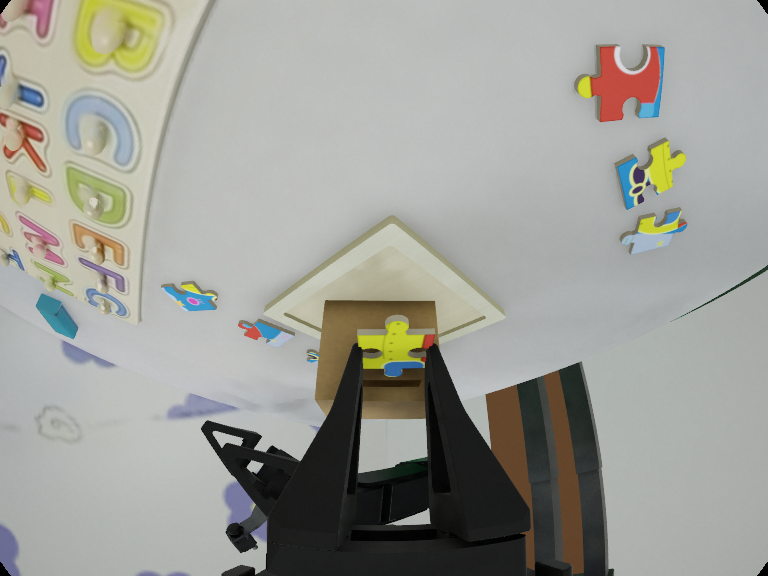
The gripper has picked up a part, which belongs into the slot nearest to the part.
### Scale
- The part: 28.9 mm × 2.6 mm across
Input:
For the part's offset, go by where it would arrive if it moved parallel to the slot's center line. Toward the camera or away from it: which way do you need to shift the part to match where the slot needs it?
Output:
Toward

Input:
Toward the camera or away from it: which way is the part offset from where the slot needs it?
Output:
Away

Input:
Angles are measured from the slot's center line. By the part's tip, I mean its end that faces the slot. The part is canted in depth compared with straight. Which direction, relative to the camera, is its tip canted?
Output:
Toward the camera

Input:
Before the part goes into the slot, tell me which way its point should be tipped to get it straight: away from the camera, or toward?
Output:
Away
